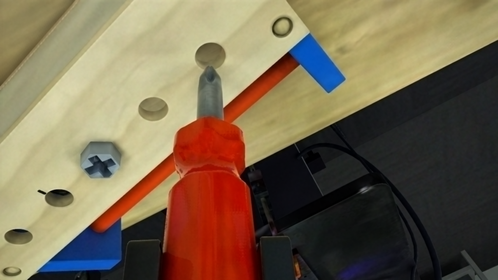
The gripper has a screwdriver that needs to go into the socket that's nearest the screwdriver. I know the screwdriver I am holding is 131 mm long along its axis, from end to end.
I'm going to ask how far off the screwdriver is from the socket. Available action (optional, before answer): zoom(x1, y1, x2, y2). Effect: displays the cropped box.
zoom(140, 0, 250, 110)
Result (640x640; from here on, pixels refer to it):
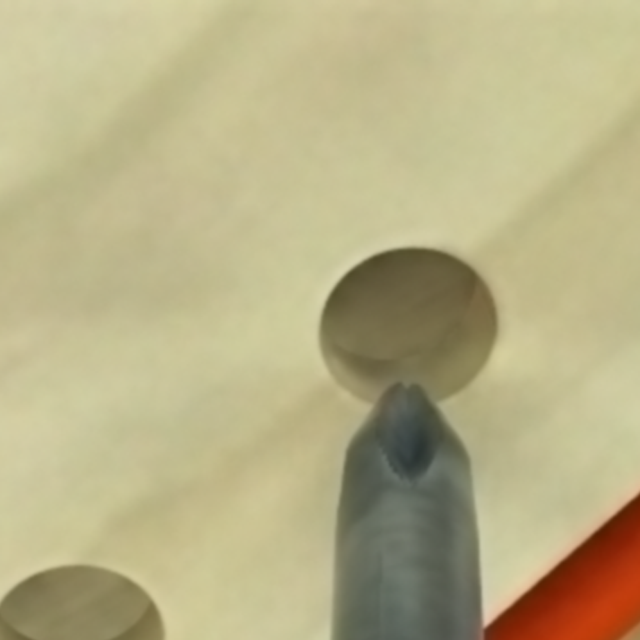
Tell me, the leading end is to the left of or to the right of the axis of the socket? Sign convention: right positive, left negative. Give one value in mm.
-2.1
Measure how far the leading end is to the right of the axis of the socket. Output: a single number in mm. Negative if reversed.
-2.1
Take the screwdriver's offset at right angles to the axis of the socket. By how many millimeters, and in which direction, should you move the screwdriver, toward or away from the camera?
1.5 mm away from the camera
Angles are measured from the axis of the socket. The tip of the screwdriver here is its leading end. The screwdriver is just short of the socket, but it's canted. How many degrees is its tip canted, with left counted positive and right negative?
-9°
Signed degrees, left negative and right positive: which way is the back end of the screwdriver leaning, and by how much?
-9°
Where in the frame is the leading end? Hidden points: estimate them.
(406, 404)
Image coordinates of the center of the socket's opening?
(408, 332)
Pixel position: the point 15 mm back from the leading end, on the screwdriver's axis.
(406, 506)
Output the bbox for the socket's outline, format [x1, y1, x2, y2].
[320, 249, 496, 410]
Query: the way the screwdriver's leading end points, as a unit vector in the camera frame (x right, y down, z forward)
[-0.08, -0.64, 0.76]
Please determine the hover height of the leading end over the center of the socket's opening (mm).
13.6
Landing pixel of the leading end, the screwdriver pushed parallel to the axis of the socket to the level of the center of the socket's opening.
(379, 324)
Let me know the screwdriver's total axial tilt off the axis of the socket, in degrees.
9
